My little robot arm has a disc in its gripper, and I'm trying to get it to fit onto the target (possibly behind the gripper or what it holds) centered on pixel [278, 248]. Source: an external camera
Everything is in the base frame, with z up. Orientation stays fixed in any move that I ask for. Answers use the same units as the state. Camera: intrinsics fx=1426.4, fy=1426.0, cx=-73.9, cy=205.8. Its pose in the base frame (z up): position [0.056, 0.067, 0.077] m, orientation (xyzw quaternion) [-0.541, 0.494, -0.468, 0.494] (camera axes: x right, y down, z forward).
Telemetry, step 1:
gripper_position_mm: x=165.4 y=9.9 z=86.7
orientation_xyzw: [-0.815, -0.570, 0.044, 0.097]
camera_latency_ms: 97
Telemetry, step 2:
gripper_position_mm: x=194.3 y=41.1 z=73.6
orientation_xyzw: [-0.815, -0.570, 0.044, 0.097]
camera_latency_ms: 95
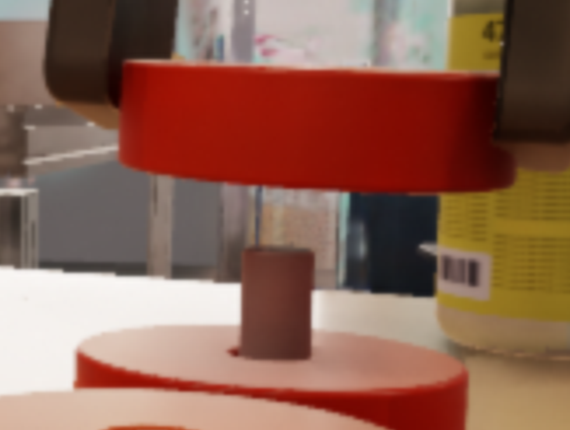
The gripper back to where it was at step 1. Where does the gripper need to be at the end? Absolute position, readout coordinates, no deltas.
x=165.4 y=9.9 z=86.7
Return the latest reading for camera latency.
95 ms
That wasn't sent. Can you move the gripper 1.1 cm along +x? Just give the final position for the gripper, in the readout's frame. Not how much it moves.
x=205.3 y=41.1 z=73.6
